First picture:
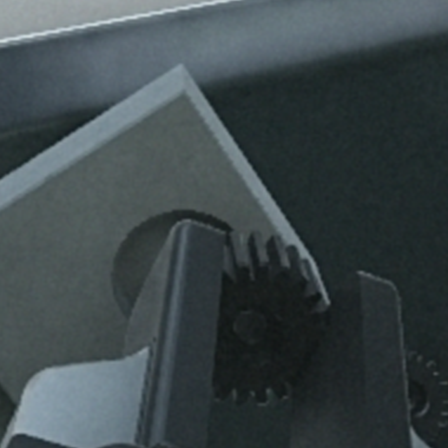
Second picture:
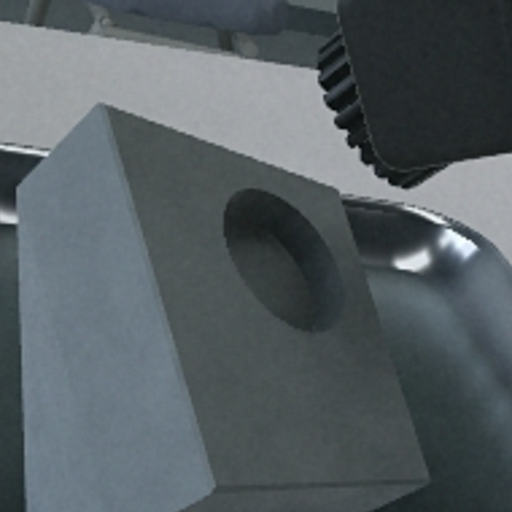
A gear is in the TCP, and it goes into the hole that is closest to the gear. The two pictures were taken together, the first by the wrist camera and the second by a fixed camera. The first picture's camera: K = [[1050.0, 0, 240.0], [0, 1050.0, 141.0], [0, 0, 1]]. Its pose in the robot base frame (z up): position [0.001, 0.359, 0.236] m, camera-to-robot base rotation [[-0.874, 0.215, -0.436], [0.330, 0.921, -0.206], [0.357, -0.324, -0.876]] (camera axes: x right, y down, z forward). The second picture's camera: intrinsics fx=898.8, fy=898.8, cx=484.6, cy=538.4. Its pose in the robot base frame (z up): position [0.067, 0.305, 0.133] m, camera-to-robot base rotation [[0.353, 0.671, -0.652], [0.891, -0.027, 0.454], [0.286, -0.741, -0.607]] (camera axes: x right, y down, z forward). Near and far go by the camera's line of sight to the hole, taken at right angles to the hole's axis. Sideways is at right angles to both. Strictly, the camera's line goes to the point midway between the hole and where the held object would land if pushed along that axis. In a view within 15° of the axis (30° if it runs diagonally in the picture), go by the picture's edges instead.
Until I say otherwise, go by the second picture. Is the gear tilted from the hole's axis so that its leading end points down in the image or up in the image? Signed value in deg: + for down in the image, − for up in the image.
-1.7
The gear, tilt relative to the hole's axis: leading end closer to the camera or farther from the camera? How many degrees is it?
closer, 1.5 degrees
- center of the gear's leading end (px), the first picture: (244, 298)
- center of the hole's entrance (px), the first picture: (183, 277)
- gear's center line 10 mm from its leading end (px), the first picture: (251, 330)
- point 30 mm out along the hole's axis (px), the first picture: (186, 361)
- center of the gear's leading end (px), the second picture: (370, 118)
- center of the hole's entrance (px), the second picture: (287, 261)
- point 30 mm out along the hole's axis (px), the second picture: (435, 154)
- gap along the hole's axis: 22.0 mm
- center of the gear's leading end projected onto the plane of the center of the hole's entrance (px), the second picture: (268, 199)
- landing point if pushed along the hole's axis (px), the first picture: (235, 244)
